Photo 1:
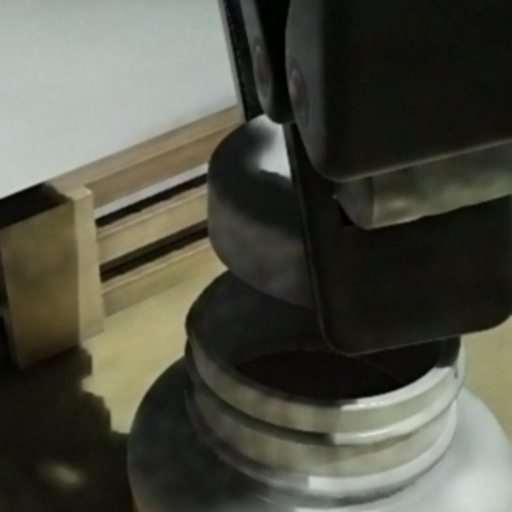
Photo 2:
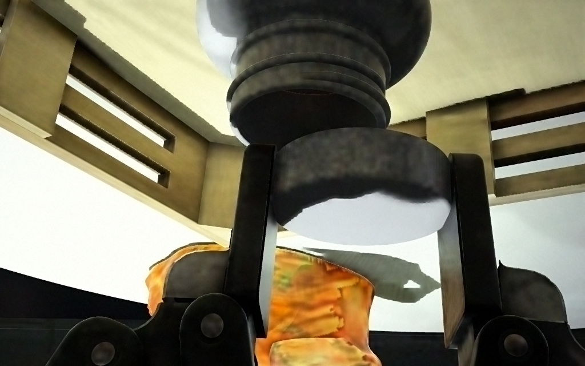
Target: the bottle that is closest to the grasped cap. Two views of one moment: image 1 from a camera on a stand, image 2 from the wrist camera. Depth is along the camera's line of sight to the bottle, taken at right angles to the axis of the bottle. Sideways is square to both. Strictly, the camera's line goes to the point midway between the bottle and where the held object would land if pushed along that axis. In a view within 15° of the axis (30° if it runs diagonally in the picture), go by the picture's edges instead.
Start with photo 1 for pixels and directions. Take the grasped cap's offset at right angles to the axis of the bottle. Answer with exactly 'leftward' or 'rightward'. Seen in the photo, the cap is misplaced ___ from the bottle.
rightward
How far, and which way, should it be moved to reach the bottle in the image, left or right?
3 mm left
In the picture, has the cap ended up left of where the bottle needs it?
No
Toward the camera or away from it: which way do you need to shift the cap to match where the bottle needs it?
Toward
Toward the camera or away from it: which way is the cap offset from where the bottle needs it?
Away
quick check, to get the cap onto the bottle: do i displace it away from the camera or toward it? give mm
toward the camera, 14 mm
